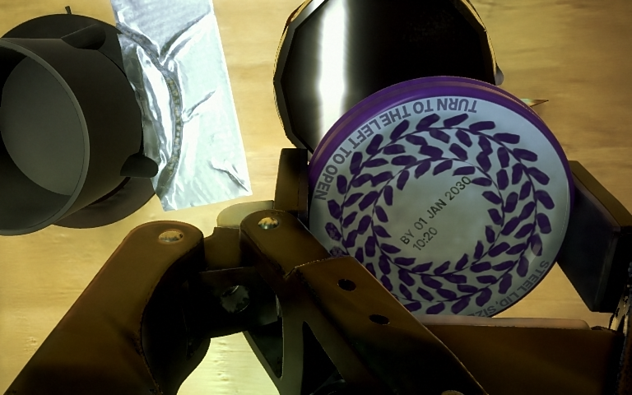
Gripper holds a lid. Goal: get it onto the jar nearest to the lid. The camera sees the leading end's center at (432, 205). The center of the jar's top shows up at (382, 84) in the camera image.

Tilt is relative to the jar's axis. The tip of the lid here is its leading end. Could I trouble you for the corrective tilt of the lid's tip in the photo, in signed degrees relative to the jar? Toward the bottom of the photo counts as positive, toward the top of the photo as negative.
+14°
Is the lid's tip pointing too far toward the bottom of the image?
No
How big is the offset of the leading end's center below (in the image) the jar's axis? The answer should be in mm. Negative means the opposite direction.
29.6
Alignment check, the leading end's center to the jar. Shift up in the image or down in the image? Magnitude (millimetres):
up, 29.6 mm
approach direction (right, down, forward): [0.10, -0.19, 0.98]
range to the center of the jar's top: 17.3 cm
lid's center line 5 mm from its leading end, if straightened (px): (433, 209)
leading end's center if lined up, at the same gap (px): (382, 86)
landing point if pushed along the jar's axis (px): (427, 193)
